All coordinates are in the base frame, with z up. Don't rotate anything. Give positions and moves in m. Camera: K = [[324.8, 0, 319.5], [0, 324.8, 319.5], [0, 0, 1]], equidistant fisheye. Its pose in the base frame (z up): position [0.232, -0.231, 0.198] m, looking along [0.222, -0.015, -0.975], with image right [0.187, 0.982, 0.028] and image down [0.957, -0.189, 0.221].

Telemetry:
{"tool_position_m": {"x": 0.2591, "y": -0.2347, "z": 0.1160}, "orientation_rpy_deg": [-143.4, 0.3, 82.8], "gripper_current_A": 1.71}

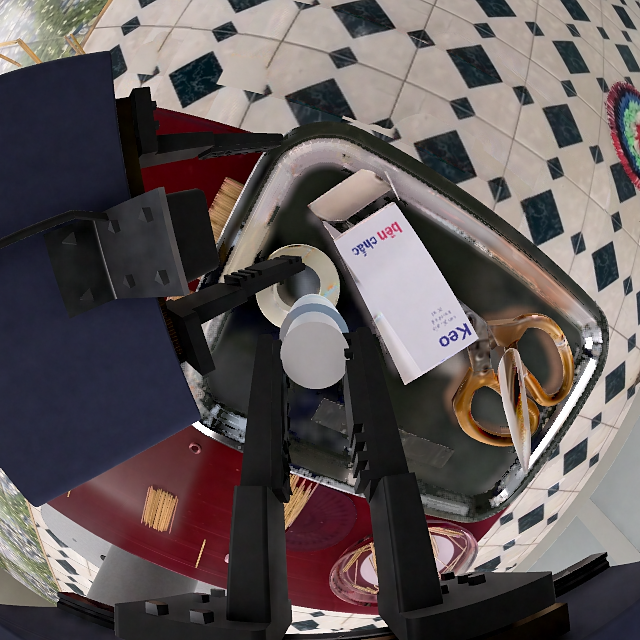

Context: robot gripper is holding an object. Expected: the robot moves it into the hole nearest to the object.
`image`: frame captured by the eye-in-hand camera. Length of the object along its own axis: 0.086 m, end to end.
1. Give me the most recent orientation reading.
[-143.4, 0.3, 82.8]

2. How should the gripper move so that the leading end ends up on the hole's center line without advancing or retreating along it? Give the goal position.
{"x": 0.2469, "y": -0.2414, "z": 0.1160}

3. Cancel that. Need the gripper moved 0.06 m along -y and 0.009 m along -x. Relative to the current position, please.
{"x": -0.0090, "y": -0.0600, "z": 0.0000}
